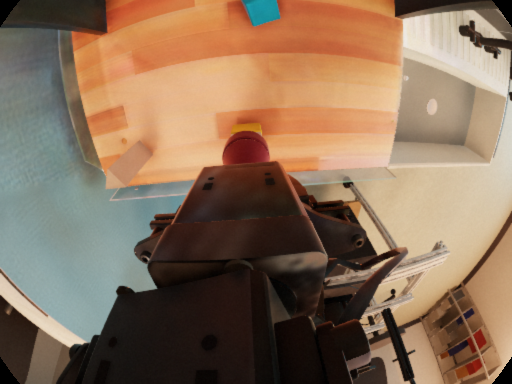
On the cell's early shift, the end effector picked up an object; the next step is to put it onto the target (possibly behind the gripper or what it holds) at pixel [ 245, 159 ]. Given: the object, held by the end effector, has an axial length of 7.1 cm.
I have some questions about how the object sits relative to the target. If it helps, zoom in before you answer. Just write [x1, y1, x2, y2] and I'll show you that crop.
[180, 100, 280, 200]
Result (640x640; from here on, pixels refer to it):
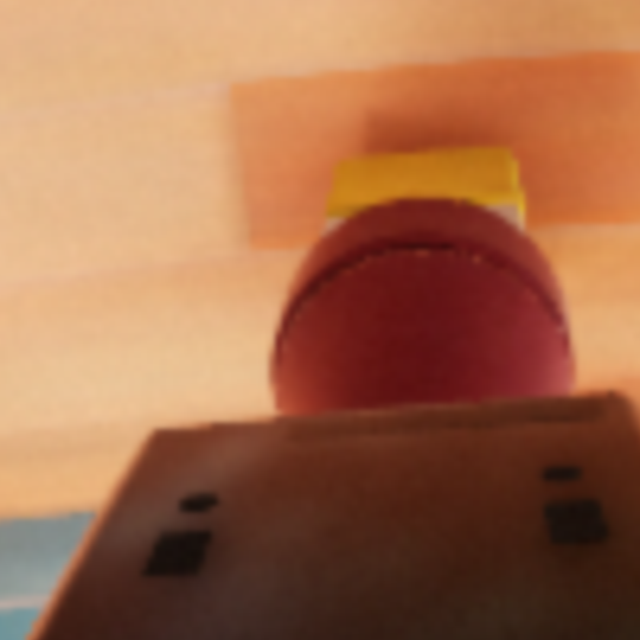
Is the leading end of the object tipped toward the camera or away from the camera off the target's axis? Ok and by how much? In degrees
Away, 2°
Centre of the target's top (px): [422, 382]
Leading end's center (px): [423, 387]
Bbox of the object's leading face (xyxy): [276, 247, 569, 516]
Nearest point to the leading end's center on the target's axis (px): [422, 386]
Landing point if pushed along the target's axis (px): [423, 383]
